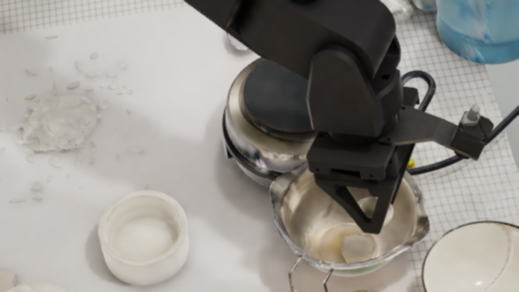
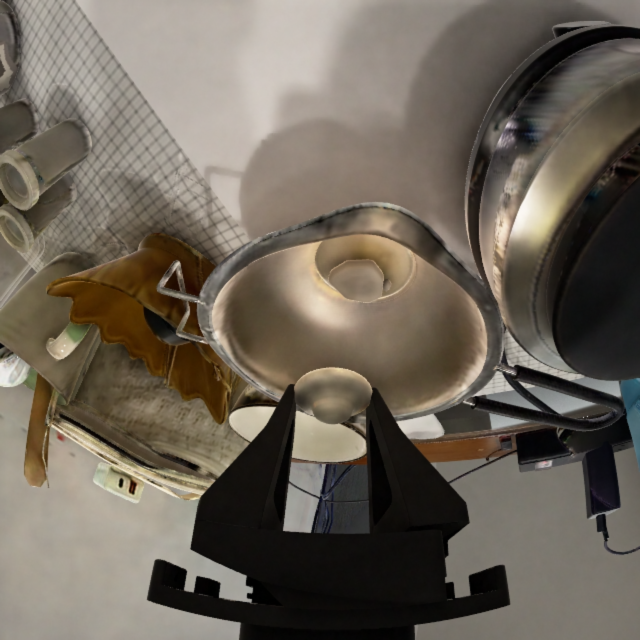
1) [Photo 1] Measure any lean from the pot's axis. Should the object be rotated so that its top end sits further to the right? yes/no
yes

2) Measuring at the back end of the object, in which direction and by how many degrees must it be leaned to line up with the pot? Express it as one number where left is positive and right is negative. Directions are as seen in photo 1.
-4°

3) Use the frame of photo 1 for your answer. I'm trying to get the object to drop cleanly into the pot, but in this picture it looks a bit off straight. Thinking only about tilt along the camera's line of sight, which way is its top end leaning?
Away from the camera

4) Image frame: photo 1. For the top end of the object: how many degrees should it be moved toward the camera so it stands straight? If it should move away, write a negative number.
+10°

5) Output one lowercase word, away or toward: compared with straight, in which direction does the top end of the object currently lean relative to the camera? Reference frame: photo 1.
away

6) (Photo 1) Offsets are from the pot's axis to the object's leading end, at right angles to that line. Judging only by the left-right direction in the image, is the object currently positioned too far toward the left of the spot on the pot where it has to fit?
No

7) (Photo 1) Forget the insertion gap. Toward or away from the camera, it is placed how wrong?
Too much toward the camera

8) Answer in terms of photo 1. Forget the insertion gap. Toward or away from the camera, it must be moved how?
Away from the camera

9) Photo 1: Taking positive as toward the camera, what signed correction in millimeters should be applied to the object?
-11.7 mm
